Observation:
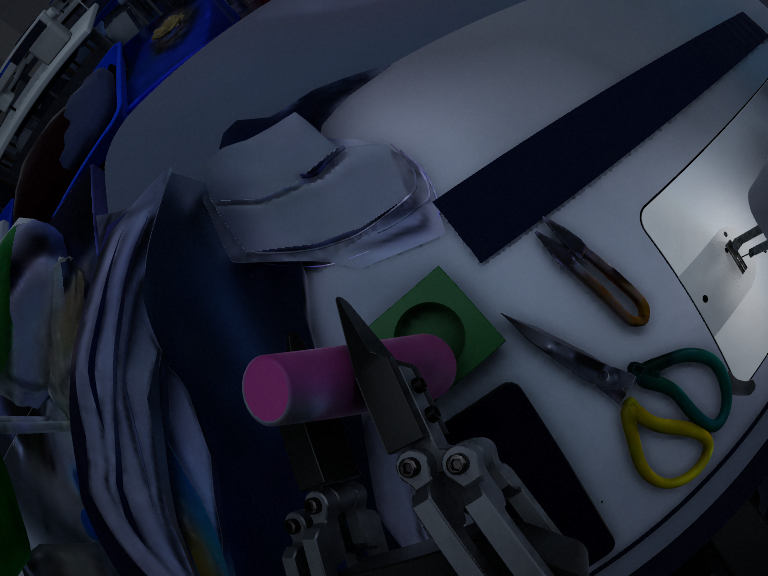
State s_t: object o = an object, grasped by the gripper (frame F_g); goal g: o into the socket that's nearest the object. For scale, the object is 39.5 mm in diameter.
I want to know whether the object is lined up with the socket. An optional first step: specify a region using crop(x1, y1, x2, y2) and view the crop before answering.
crop(280, 210, 530, 460)
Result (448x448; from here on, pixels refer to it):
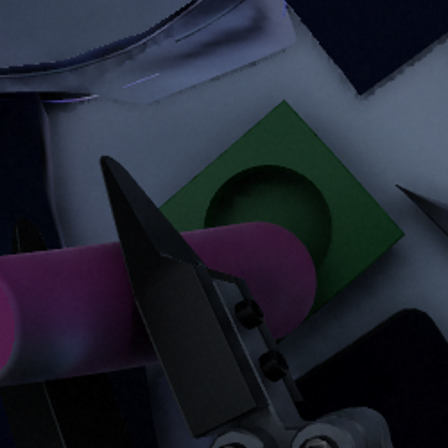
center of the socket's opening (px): [267, 228]
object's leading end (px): [256, 282]
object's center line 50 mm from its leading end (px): [193, 294]
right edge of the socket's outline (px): [332, 226]
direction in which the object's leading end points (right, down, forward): [0.42, 0.15, 0.89]
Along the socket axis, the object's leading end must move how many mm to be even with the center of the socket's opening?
Hard to tell when looking along the axis: roughly 0 to 20 mm. A look from the side would help.
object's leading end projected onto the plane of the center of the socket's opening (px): [259, 281]
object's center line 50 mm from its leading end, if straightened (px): [233, 286]
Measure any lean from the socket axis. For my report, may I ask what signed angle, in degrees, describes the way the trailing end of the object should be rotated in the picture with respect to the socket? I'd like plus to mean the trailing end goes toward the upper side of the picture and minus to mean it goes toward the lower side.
+2.2°
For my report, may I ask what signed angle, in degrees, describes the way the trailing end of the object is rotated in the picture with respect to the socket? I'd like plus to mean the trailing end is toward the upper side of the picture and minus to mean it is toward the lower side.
-2.2°
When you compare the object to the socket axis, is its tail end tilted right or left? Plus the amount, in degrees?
left, 11.9°
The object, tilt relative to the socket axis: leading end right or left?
right
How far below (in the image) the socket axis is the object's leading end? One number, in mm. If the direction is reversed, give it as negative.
18
